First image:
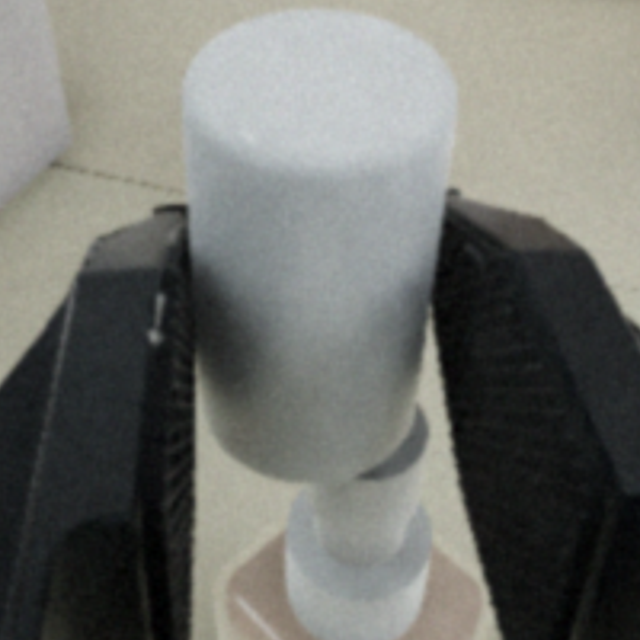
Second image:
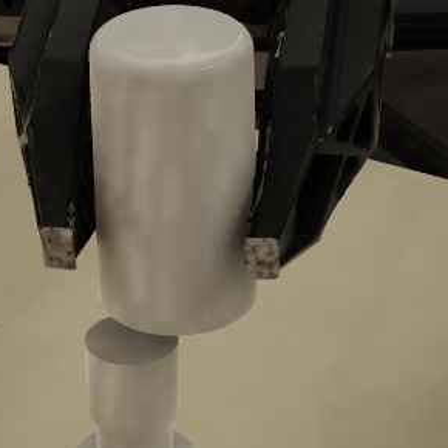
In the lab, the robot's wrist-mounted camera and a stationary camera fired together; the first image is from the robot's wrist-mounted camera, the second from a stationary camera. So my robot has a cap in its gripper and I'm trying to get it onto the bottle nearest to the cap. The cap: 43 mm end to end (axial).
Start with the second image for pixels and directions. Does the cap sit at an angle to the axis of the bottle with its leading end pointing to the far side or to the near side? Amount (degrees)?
Near side, 0.4 degrees

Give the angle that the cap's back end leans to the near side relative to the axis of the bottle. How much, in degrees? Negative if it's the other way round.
-0.4

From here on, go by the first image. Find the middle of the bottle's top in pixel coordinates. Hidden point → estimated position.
(368, 422)

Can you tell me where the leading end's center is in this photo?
(307, 391)

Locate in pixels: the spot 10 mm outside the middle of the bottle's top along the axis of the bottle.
(372, 368)

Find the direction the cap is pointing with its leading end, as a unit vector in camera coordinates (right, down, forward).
[-0.02, 0.75, 0.66]

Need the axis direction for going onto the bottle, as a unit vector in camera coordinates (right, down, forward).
[0.00, 0.75, 0.66]

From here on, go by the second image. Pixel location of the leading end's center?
(178, 293)

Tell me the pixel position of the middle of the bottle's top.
(131, 334)

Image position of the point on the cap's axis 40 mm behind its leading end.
(171, 50)

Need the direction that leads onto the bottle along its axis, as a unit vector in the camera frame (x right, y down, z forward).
[0.00, 0.82, 0.57]

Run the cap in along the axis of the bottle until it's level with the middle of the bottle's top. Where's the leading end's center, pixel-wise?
(179, 334)

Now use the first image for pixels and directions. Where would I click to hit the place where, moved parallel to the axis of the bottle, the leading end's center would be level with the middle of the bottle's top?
(307, 432)
